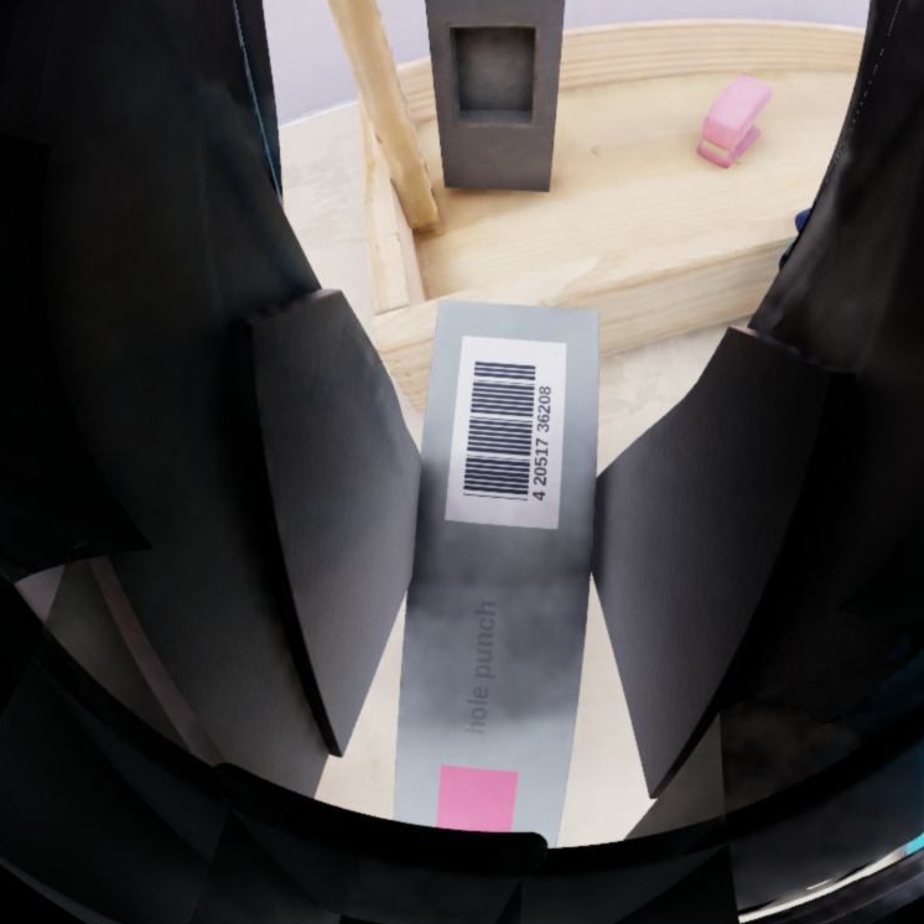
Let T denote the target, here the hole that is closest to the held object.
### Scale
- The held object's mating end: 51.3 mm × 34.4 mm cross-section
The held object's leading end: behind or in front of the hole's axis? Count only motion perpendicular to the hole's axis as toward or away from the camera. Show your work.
Leading end at [514, 348], hole at [493, 77]
Gap along the axis ≈ 148.9 mm
Pushed straight in, it lands at [531, 78]
Its miss has a component of 3.9 px toward the viewer
Scale that way ≈ 1.81 px/mm
Offset = 3.9 / 1.81 = 2.2 mm
=> In front

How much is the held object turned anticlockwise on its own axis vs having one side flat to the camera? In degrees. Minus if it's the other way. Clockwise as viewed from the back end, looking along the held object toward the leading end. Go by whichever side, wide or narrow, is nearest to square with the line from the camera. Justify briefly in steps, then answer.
Across its leading end, its midline runs from [448, 342] to [579, 353]
Square to the camera, that would run from [448, 343] to [579, 353]
So it's rolled about 1° clockwise
=> -1

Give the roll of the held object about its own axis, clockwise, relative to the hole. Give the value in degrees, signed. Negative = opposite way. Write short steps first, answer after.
Across its leading end, its midline runs from [448, 342] to [579, 353]
Matched to the hole, that would run from [448, 343] to [580, 353]
So it's rolled about 2° clockwise
=> 2

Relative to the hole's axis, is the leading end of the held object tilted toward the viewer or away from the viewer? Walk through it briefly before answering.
If it were straight, the held object would be seen about 59° from end-on
It's seen about 68° from end-on
Its back end leans 68 - 59 = 9° away from the viewer, so its leading end points toward the viewer
=> Toward

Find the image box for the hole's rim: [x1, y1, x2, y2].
[449, 25, 535, 125]

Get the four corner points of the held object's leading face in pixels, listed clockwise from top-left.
[438, 296], [599, 310], [565, 383], [455, 374]

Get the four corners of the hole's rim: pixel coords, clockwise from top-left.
[449, 25], [535, 27], [531, 125], [456, 123]

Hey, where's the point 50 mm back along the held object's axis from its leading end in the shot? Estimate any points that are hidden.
[497, 547]

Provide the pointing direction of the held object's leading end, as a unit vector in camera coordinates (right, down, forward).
[0.09, -0.94, 0.33]

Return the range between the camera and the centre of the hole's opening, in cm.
24.0 cm
